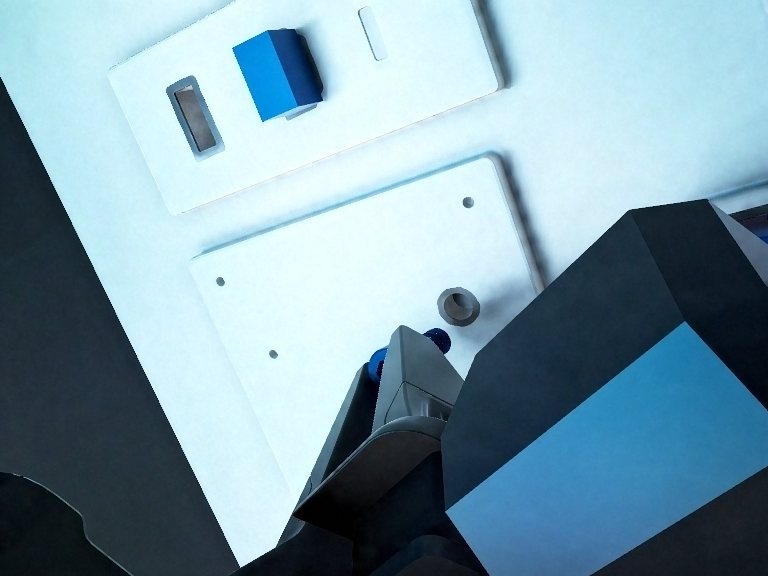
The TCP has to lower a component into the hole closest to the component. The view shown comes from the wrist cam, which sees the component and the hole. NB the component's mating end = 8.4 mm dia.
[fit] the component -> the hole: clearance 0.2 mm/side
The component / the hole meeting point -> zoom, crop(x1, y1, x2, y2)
crop(370, 250, 500, 380)
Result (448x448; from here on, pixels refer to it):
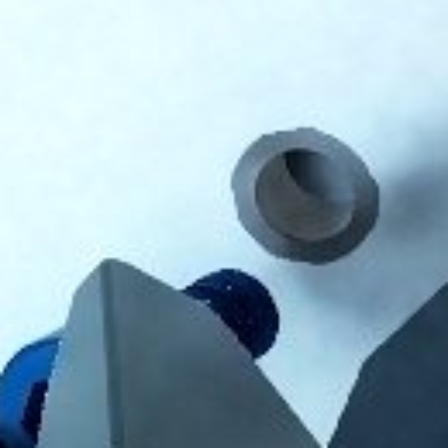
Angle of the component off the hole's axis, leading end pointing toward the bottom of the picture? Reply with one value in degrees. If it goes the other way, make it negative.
6
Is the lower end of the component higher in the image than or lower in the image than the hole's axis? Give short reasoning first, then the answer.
Leading end at (235, 314), hole at (304, 196)
Gap along the axis ≈ 10.6 mm
Pushed straight in, it lands at (269, 265)
Its miss has a component of 72.9 px toward the bottom of the picture
Scale that way ≈ 10.56 px/mm
Offset = 72.9 / 10.56 = 6.9 mm
So: Lower
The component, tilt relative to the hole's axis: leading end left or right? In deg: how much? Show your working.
Leading end at (235, 314)
10 mm back along its center line: (178, 347)
If it were straight, that would be at (201, 365)
The difference has a component of 24.6 px left
At about 12.09 px/mm, that's 24.6 / 12.09 = 2.0 mm
Its back end leans asin(2.0 / 10) = 12° that way, so its leading end points right
So: Right, 12 deg
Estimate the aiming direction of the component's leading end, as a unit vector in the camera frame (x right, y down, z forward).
[0.52, -0.21, 0.83]
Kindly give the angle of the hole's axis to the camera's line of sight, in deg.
26 deg
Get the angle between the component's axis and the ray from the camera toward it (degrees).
32 deg
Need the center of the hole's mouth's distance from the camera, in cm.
21.1 cm
